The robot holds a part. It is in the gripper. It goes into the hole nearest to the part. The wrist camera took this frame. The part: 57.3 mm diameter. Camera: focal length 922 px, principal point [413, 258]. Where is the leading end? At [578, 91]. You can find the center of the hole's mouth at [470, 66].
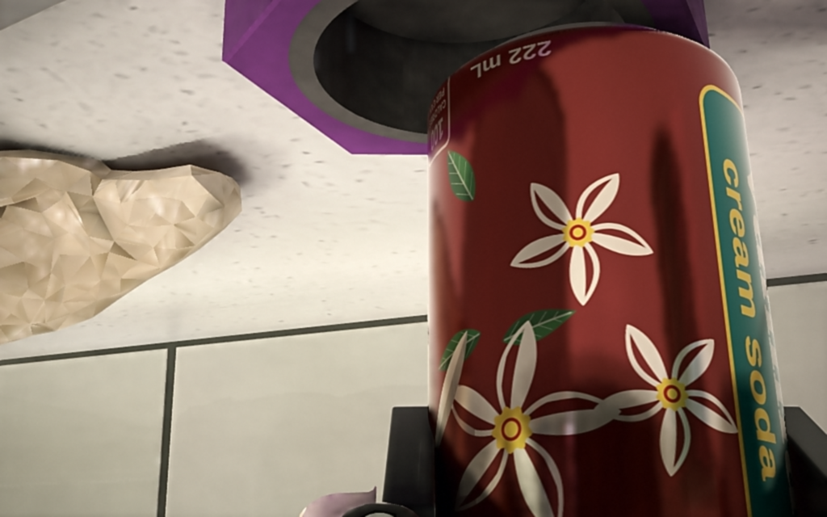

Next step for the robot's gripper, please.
Move the part 19.8 mm left and 5.6 mm toward the camera. Then guide it straight in.

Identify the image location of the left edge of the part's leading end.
[451, 99]

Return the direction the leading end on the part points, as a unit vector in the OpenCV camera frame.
[0.00, -0.94, 0.35]

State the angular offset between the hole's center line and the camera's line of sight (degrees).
59.8°

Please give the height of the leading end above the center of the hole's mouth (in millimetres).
4.2 mm

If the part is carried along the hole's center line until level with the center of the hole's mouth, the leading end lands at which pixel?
[576, 71]

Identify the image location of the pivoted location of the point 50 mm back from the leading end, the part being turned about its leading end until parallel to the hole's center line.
[599, 348]
